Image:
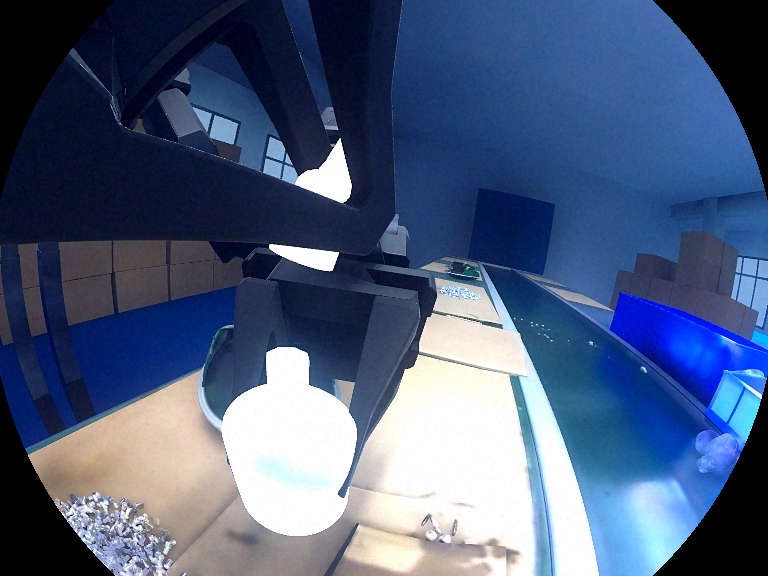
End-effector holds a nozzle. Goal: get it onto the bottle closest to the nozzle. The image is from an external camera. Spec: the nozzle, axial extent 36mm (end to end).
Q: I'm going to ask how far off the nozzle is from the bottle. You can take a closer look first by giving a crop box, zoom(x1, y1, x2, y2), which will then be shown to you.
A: zoom(150, 100, 470, 420)
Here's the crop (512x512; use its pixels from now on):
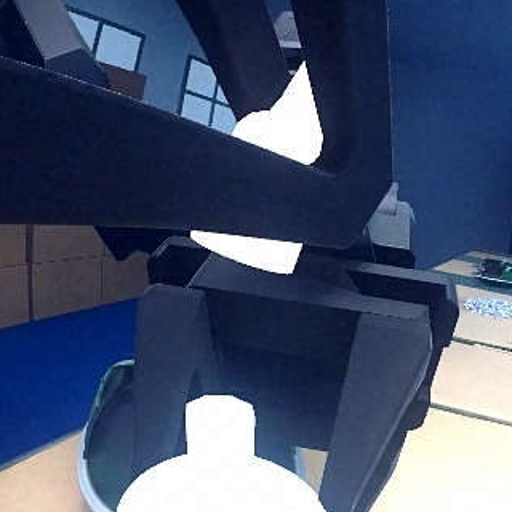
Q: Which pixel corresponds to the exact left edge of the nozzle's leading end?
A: [190, 234]
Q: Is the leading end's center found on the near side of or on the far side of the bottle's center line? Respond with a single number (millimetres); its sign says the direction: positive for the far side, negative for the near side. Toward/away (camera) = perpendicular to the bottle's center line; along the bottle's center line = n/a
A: -2.5
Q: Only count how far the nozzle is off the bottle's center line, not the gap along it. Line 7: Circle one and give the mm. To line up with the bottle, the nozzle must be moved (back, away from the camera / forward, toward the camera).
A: Back, away from the camera, 2.5 mm
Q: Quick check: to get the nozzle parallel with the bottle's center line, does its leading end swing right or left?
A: Right
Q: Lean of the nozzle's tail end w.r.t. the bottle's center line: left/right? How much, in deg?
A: 14.5° right
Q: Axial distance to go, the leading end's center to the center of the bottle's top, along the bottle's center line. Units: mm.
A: 28.7 mm
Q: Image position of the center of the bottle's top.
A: [220, 410]
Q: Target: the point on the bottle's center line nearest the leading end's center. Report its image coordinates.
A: [228, 249]
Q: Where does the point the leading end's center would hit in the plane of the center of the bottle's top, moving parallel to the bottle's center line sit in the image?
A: [231, 418]
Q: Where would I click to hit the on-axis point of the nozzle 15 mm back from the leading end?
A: [277, 162]
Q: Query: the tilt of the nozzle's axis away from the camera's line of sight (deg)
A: 81.7
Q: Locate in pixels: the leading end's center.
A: [241, 252]
